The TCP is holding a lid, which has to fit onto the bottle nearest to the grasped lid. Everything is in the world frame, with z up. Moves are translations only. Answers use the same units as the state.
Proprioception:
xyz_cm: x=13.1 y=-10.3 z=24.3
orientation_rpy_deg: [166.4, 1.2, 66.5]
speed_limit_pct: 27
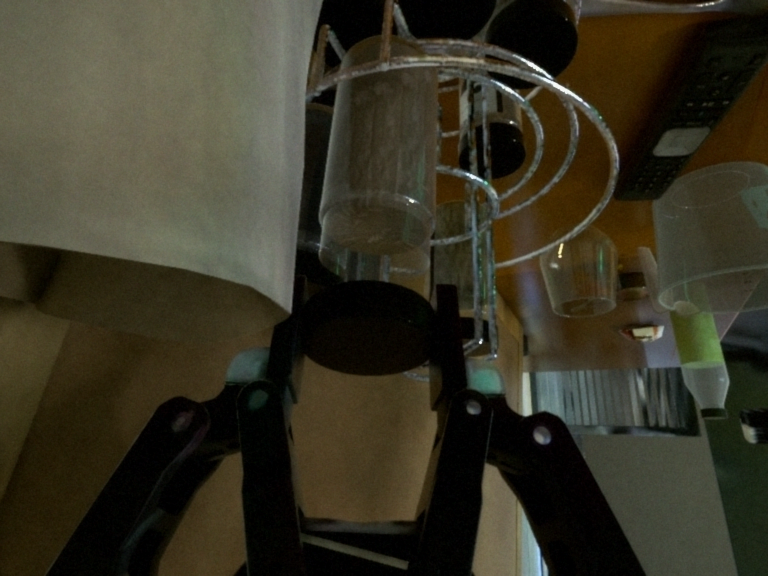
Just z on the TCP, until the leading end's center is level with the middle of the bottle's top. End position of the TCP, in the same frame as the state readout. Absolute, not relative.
x=13.1 y=-10.3 z=21.1

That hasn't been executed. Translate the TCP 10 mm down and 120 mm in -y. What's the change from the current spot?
x=0.0 y=-12.0 z=-1.0
